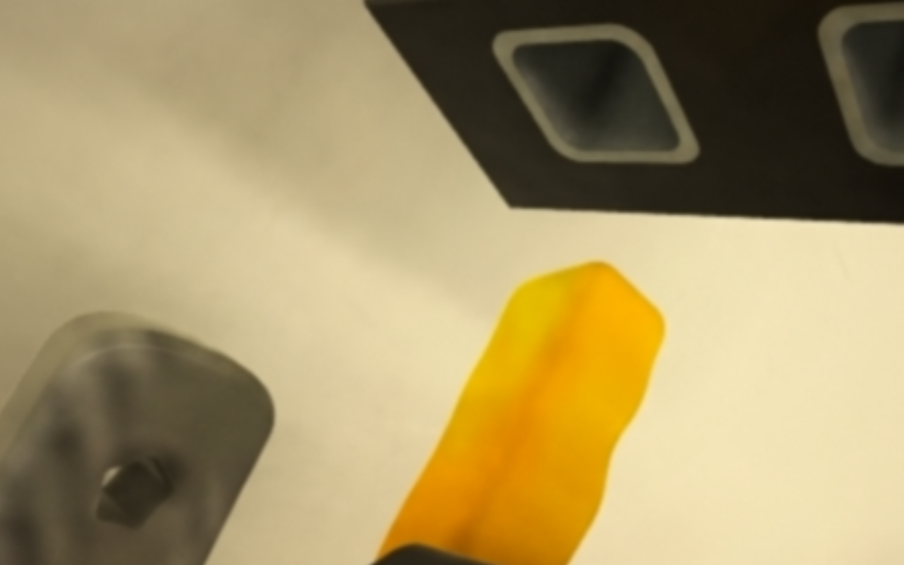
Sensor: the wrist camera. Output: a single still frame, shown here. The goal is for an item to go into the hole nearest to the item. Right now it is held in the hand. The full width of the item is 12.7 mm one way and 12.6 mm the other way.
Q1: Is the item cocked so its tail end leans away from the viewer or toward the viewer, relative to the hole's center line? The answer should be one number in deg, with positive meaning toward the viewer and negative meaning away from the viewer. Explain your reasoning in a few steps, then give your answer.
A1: If it were straight, the item would be seen about 62° from end-on
It's seen about 62° from end-on
Its tail end leans 62 - 62 = 0°
Final answer: 0
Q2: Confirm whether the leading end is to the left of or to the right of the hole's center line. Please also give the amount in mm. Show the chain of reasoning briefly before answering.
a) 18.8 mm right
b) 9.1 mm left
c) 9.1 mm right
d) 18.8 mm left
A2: Leading end at (603, 290), hole at (596, 99)
Gap along the axis ≈ 20.1 mm
Pushed straight in, it lands at (675, 135)
Its miss has a component of 87.5 px to the right
Scale that way ≈ 9.62 px/mm
Offset = 87.5 / 9.62 = 9.1 mm
Final answer: c
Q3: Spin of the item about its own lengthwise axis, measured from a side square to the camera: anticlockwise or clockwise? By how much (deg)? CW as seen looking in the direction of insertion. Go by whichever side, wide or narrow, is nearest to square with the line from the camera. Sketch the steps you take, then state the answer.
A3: Across its leading end, its midline runs from (566, 257) to (639, 321)
Square to the camera, that would run from (554, 266) to (652, 313)
So it's rolled about 31° clockwise
Final answer: clockwise, 31°
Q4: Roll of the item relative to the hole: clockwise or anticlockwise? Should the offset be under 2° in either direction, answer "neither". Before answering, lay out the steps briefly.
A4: Across its leading end, its midline runs from (566, 257) to (639, 321)
Matched to the hole, that would run from (581, 256) to (624, 321)
So it's rolled about 21° anticlockwise
Final answer: anticlockwise
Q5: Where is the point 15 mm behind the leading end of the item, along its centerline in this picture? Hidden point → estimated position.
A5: (540, 422)
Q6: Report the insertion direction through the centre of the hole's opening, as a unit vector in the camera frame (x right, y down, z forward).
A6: [0.37, -0.84, 0.40]
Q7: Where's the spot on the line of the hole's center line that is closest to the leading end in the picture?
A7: (517, 251)
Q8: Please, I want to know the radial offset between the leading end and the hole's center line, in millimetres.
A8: 9.1 mm
